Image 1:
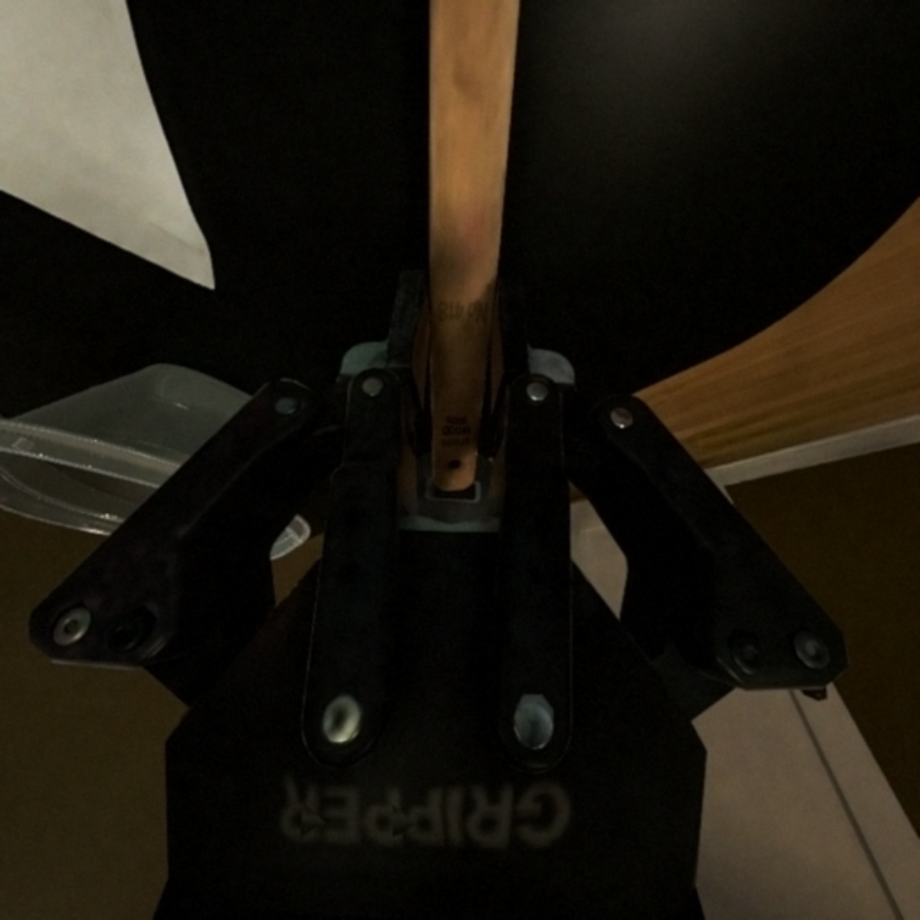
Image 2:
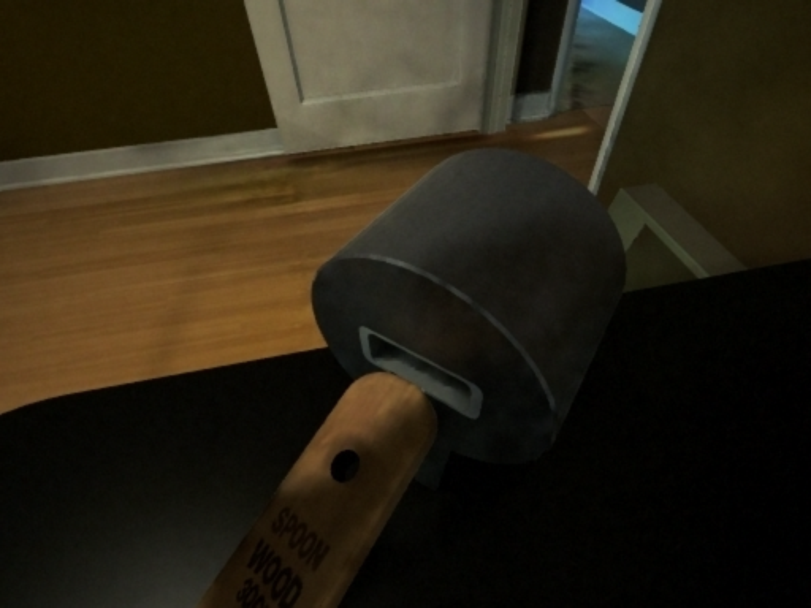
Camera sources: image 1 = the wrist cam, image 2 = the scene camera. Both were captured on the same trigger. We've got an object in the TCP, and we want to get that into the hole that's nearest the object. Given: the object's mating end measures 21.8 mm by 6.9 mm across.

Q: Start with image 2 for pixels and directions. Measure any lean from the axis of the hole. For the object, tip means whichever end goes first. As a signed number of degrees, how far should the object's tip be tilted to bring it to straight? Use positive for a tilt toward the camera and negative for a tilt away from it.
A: -11.0°
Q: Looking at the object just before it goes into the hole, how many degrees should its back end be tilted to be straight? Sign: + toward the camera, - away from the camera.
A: +11.0°
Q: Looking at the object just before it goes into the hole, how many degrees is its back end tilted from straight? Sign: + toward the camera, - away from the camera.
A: -11.0°
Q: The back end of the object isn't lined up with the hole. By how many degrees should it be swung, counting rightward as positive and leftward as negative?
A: -4.1°
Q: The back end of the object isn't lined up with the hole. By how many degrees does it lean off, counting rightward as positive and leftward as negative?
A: +4.1°
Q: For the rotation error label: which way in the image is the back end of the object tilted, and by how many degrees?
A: Right, 4.1°
